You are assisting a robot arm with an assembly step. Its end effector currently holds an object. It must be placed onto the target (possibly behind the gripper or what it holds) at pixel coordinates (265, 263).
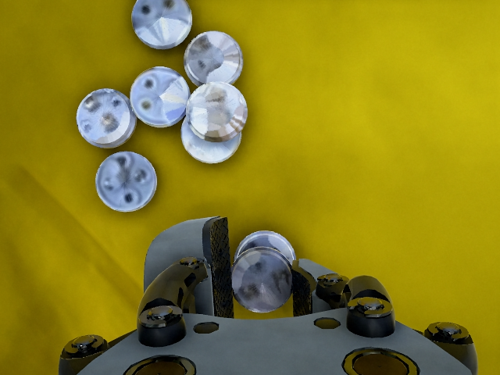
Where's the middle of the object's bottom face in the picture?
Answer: (261, 278)
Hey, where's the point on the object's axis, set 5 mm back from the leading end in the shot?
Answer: (261, 281)
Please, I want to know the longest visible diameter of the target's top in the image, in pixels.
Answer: 57
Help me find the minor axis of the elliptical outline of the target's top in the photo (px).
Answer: 56
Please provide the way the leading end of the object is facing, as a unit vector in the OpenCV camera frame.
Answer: [0.01, -0.04, 1.00]
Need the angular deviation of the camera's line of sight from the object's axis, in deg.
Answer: 14
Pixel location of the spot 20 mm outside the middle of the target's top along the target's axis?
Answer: (266, 271)
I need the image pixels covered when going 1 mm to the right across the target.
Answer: 2.4
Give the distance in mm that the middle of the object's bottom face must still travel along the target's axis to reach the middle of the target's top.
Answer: Unclear when looking along the axis: roughly 0 to 16 mm. A look from the side would help.
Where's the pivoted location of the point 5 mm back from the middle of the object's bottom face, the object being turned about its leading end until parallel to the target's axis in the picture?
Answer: (261, 280)
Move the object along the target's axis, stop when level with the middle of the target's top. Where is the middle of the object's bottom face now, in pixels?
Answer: (261, 276)
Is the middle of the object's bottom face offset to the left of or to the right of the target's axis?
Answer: left
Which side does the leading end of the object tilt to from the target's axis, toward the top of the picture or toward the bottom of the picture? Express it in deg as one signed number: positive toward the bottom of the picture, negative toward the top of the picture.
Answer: -4
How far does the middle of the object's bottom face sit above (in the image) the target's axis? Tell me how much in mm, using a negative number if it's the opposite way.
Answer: -5
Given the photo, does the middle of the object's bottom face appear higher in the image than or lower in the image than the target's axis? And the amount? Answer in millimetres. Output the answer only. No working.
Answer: 5 mm lower
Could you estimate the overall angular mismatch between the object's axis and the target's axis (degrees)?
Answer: 4
